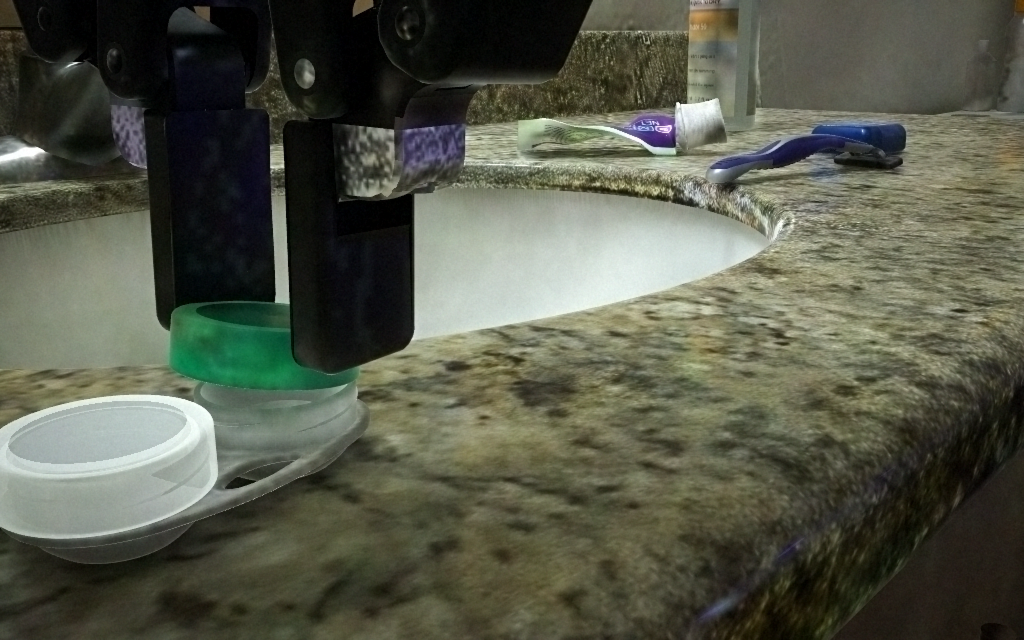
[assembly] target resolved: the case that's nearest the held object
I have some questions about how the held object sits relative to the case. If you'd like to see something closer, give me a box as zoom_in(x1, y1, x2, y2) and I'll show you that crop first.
zoom_in(90, 210, 460, 580)
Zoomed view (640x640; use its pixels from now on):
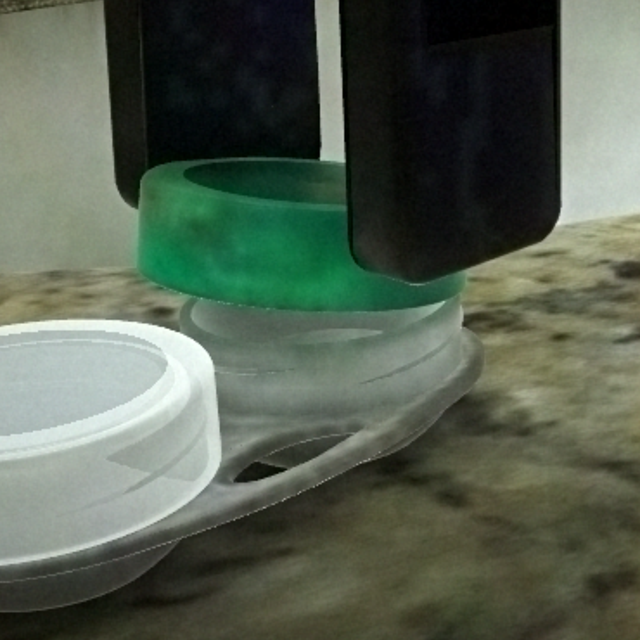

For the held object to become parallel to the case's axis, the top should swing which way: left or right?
Left

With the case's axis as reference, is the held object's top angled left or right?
Right

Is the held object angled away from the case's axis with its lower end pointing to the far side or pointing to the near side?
Near side

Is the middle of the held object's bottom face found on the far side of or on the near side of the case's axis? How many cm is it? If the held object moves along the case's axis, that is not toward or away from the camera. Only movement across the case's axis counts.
0.20 cm to the near side

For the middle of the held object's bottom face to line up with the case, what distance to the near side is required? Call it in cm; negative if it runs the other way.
-0.20
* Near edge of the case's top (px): (325, 346)
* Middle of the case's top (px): (321, 298)
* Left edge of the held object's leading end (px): (135, 265)

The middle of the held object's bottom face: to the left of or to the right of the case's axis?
Left

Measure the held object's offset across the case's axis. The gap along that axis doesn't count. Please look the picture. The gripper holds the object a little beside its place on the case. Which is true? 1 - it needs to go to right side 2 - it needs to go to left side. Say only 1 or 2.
1
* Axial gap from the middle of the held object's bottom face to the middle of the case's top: 0.33 cm
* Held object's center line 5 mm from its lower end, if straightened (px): (300, 224)
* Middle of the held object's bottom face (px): (304, 274)
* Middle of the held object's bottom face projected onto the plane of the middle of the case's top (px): (307, 306)
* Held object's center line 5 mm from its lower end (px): (308, 223)
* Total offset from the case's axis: 0.24 cm
